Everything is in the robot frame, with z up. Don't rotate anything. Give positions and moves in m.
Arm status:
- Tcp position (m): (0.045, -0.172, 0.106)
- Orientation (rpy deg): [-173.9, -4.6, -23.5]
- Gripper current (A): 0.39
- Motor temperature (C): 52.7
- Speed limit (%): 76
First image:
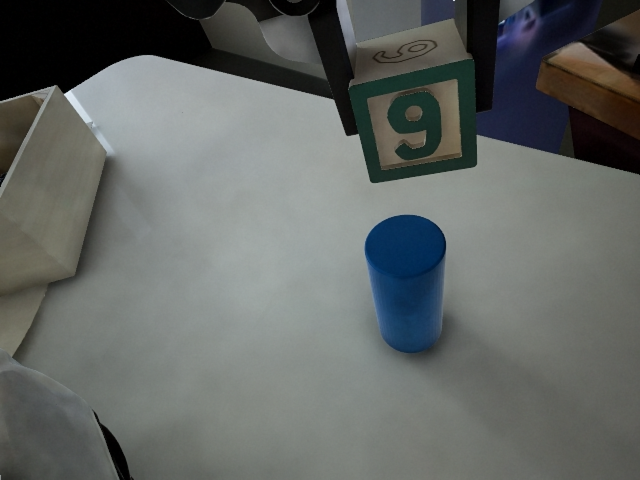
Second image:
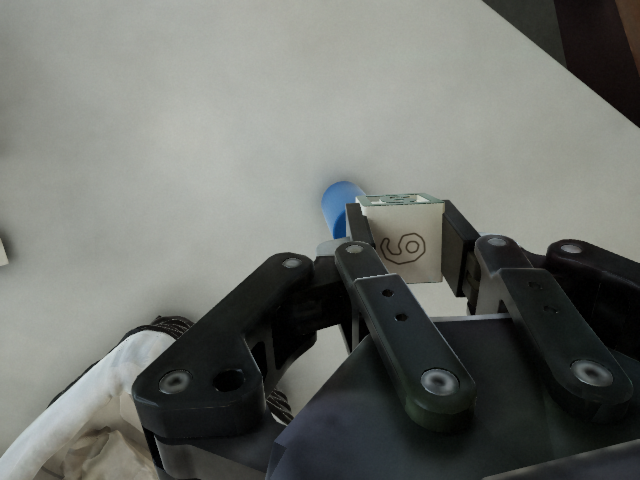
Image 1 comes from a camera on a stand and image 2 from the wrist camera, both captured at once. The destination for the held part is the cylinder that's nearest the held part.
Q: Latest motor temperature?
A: 52.7 C

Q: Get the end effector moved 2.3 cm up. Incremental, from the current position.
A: (0.000, 0.000, 0.023)
